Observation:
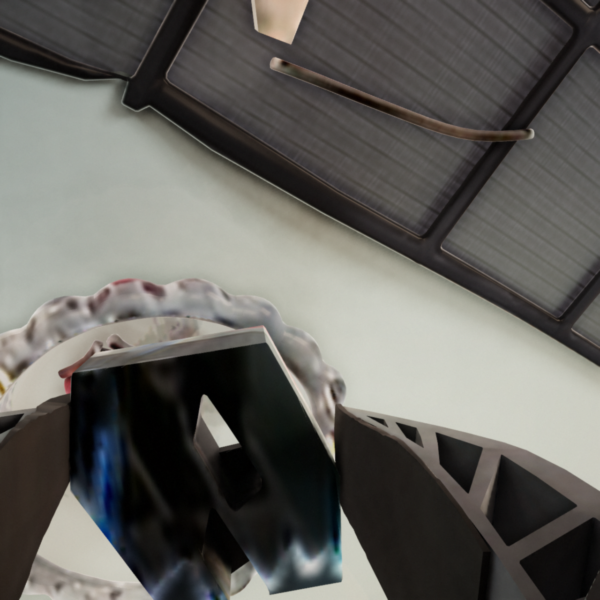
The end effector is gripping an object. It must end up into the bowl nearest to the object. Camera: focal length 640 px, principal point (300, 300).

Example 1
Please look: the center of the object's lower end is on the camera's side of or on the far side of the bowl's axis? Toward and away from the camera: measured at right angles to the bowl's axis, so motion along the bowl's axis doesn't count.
Camera's side

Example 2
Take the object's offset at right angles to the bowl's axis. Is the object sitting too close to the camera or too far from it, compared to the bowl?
Too close

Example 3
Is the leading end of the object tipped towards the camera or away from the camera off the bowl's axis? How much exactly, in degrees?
Away, 18°

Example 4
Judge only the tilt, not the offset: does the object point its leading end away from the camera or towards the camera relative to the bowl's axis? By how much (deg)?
Away, 18°

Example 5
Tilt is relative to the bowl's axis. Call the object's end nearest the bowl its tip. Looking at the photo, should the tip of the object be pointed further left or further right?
It should be pointed further left.

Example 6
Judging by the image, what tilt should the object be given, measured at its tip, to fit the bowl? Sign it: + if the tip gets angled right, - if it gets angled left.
-5°

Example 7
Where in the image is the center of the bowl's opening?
(161, 473)

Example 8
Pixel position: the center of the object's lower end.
(214, 451)

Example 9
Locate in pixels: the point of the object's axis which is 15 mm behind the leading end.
(214, 482)

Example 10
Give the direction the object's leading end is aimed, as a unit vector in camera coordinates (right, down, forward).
[-0.13, -0.15, 0.98]

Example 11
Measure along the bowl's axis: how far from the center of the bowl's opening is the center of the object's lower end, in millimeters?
10 mm

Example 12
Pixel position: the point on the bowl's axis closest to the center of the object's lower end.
(163, 506)

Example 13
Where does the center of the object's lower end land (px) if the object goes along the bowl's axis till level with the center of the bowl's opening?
(208, 420)
